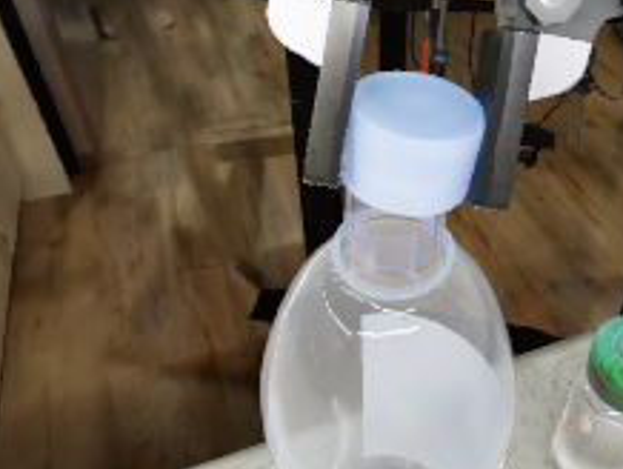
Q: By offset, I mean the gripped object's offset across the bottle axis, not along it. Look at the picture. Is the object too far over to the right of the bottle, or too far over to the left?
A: right
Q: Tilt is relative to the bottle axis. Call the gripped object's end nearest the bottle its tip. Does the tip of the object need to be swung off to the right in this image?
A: Yes.
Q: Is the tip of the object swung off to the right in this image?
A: No.
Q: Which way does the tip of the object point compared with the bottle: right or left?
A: Left
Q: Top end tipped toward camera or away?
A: away
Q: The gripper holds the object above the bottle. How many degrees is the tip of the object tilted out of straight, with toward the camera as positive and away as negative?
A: +5°
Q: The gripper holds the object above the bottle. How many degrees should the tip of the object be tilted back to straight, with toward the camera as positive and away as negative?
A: -5°
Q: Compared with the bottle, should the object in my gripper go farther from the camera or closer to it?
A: It should go closer to the camera.
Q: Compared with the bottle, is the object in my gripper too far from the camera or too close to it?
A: It's too far from the camera.
